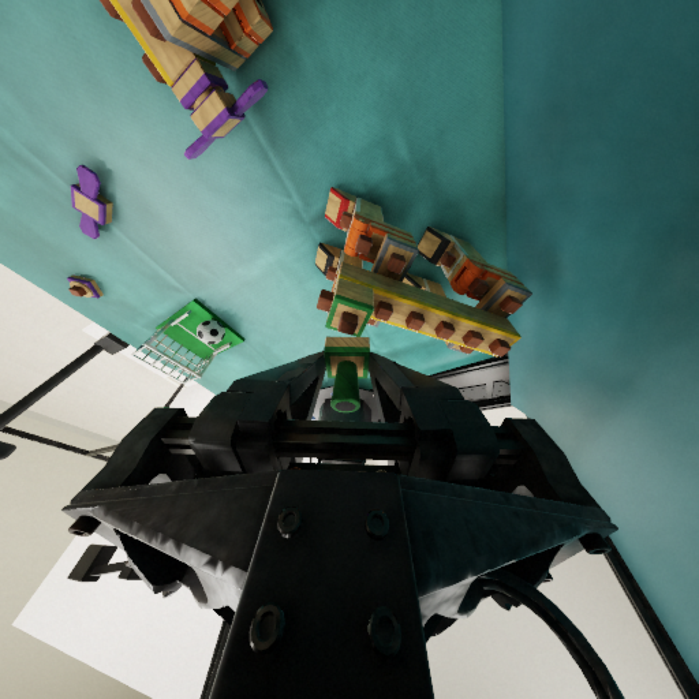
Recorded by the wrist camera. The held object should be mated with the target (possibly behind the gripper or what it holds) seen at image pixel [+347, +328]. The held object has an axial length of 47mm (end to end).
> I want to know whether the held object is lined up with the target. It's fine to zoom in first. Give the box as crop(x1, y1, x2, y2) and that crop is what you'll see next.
crop(280, 280, 420, 420)
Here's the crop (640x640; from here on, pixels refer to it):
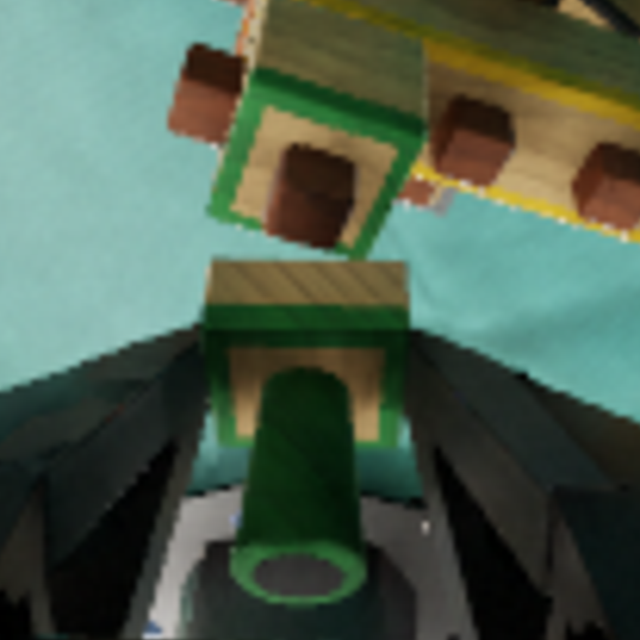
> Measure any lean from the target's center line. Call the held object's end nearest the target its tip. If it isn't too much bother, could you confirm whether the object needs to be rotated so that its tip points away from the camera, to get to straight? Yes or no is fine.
Yes
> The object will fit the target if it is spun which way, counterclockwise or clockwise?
clockwise
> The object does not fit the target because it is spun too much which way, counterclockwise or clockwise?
counterclockwise
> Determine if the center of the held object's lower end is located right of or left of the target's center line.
right
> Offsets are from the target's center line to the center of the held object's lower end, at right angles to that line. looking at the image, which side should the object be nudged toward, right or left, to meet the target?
left
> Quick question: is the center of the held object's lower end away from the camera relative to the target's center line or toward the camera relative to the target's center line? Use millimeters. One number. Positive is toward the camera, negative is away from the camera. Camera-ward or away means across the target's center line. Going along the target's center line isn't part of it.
-13.1
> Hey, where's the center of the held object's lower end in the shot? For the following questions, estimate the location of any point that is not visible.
x=309, y=320
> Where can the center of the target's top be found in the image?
x=307, y=221
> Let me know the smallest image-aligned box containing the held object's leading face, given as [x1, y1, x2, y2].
[208, 252, 408, 380]
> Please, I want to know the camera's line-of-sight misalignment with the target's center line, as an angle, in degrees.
40°
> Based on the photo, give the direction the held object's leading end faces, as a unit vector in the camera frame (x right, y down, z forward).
[0.03, -0.74, 0.67]
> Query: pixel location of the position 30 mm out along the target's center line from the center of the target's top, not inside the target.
x=294, y=354
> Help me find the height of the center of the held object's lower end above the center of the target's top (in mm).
10.2 mm
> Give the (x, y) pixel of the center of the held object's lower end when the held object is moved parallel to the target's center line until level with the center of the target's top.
x=313, y=279
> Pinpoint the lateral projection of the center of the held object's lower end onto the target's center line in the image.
x=303, y=262
